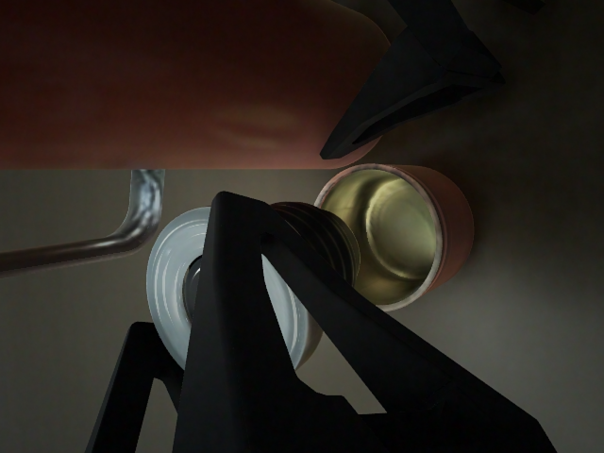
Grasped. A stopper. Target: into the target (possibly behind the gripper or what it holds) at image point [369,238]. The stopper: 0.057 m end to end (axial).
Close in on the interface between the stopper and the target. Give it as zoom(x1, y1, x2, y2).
zoom(200, 0, 570, 370)
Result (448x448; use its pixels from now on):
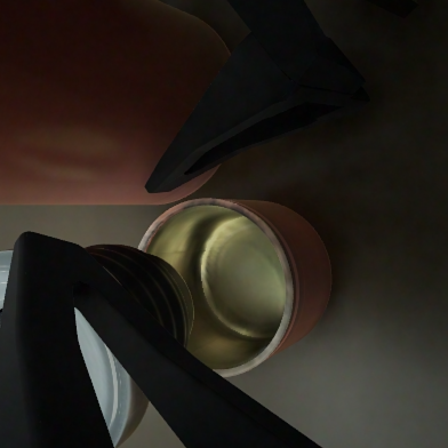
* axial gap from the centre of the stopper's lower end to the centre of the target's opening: 46.8 mm

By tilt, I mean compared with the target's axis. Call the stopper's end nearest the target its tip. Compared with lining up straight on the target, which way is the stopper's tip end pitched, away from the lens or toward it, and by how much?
Away from the lens, 4°
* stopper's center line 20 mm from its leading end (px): (108, 324)
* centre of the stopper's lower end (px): (143, 306)
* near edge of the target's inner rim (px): (282, 269)
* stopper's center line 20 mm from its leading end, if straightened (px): (101, 317)
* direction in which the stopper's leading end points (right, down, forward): [0.49, -0.20, 0.85]

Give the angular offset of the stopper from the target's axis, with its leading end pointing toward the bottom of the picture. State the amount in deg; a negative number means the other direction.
-7

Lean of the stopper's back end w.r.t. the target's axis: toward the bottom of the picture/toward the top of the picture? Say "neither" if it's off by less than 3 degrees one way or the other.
down
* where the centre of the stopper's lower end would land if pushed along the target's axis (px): (218, 287)

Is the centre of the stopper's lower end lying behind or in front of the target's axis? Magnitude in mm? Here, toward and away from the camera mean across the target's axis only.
in front, 5.2 mm

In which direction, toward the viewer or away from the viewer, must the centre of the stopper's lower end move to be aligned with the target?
away
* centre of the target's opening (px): (205, 288)
